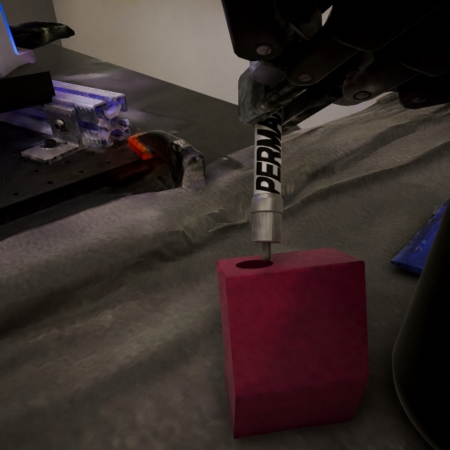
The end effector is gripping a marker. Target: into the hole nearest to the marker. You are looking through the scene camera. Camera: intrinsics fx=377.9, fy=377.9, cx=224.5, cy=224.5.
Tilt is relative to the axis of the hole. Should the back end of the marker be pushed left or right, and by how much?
Left, 5°

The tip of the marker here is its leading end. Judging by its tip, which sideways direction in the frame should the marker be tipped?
Right

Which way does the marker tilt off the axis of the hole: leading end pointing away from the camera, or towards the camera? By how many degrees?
towards, 16 deg

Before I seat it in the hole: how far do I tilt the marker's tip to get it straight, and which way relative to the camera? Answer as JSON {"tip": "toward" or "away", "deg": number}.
{"tip": "away", "deg": 16}

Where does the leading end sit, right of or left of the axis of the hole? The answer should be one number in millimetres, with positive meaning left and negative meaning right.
-5

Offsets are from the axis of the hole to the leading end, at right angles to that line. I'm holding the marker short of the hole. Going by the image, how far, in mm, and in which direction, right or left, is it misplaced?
5 mm, right

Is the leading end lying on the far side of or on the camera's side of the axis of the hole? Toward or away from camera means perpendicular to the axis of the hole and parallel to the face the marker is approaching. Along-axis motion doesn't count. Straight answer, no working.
far side

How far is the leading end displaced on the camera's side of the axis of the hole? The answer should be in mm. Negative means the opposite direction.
-3

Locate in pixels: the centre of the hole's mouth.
[254, 264]

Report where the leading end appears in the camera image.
[266, 261]

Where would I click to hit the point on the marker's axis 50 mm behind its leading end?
[267, 137]

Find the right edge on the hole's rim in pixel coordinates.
[273, 262]

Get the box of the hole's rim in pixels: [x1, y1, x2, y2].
[235, 259, 273, 268]

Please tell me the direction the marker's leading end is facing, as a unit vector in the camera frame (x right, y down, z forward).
[-0.03, 0.99, -0.14]

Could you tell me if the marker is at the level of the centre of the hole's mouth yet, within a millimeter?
yes

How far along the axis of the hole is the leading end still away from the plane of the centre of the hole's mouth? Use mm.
0 mm

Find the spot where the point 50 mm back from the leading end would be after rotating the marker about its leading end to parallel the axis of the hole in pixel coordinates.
[256, 129]

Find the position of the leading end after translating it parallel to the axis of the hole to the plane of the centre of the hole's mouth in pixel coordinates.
[266, 261]
